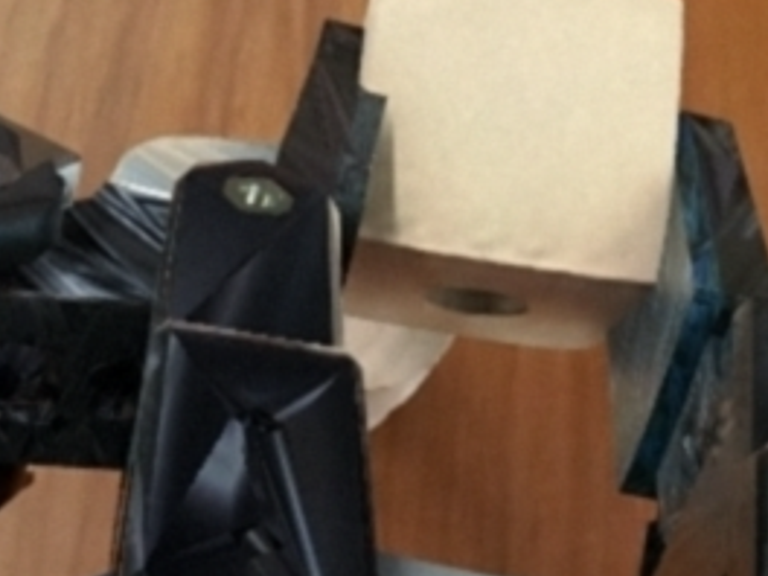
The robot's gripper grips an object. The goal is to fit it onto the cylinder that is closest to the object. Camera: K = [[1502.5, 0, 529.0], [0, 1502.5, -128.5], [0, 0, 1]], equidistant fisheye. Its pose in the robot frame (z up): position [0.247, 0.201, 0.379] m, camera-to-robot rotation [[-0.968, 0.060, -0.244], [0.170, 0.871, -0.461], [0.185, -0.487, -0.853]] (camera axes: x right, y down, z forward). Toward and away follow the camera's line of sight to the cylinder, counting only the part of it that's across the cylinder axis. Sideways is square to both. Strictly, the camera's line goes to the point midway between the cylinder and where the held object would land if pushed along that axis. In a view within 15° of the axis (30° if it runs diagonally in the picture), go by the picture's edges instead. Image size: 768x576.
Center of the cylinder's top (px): (357, 279)
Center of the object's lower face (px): (468, 205)
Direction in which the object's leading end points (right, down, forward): [-0.20, 0.49, 0.85]
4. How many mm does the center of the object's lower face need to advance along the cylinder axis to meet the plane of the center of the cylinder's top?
Can't tell exactly from nearly end-on: roughly 27 to 48 mm. A side view would settle it.
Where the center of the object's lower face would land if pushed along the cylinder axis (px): (429, 281)
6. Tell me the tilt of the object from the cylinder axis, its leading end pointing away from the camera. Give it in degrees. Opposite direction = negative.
0
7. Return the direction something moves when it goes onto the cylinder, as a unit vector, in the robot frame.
[0.00, 0.00, -1.00]
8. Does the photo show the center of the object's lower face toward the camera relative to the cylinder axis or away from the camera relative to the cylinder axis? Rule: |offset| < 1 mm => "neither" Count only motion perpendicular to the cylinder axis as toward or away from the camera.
Away
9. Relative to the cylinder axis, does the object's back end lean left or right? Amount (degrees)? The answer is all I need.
Right, 1 deg
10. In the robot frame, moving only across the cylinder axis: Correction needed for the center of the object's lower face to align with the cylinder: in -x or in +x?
+x
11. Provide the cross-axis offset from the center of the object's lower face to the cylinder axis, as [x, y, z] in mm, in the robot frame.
[9.1, -1.2, 0.0]
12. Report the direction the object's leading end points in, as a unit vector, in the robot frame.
[0.01, 0.00, -1.00]
